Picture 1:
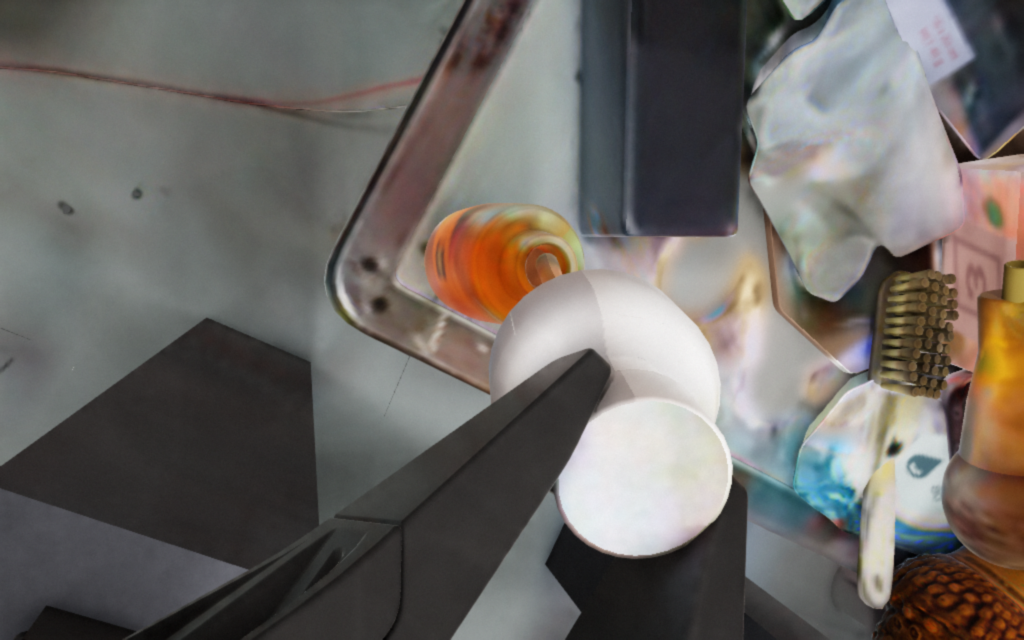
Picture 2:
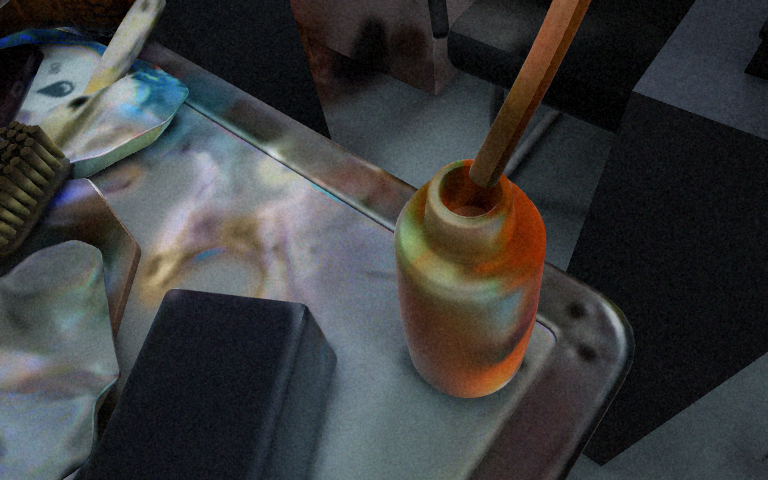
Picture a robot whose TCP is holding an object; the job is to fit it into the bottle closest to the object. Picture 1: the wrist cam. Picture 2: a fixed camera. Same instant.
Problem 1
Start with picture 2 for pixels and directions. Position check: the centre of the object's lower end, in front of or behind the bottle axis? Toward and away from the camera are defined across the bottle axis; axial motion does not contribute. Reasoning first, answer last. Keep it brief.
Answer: Picture 2: leading end at (482, 178), bottle at (469, 190)
Picture 1: leading end at (546, 263), bottle at (548, 268)
Let g be the gap along the axis, d the offset away from picture 2's camera, and s the offset to the right in picture 2
s ≈ 2.8 mm
In picture 2 it looks 2.8 mm out along the axis: 0.59 g + 0.8 d - 0.01 s = 2.8
In picture 1 it looks -1.2 mm across the axis (down is positive): 0.99 d + 0.15 s = -1.2
Solving: g = 7.0 mm, d = -1.6 mm
Answer: in front
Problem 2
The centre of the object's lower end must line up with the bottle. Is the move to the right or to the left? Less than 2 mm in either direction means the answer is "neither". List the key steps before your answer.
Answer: Leading end at (482, 178), bottle at (469, 190)
Gap along the axis ≈ 7.0 mm
Pushed straight in, it lands at (481, 196)
Its miss has a component of 12.1 px to the right
Scale that way ≈ 4.29 px/mm
Offset = 12.1 / 4.29 = 2.8 mm
Answer: left
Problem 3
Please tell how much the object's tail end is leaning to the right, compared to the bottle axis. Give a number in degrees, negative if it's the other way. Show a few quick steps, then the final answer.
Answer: Leading end at (482, 178)
30 mm back along its center line: (530, 60)
If it were straight, that would be at (489, 73)
The difference has a component of 41.7 px to the right
At about 5.76 px/mm, that's 41.7 / 5.76 = 7.2 mm
Its tail end leans asin(7.2 / 30) = 14° that way, so its leading end points to the left
Answer: 14
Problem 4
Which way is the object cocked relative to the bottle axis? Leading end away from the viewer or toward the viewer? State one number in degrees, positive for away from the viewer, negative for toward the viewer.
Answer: -9
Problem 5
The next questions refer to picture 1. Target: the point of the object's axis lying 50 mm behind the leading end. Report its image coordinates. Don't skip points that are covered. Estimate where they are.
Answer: (566, 305)
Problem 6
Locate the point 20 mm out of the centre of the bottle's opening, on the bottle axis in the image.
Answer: (571, 270)
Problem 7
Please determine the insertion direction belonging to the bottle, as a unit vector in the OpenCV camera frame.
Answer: [-0.28, -0.10, 0.95]
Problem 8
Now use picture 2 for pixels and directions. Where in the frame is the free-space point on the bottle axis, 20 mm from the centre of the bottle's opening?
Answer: (471, 132)
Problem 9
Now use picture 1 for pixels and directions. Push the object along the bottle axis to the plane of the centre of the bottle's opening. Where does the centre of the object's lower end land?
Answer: (539, 263)
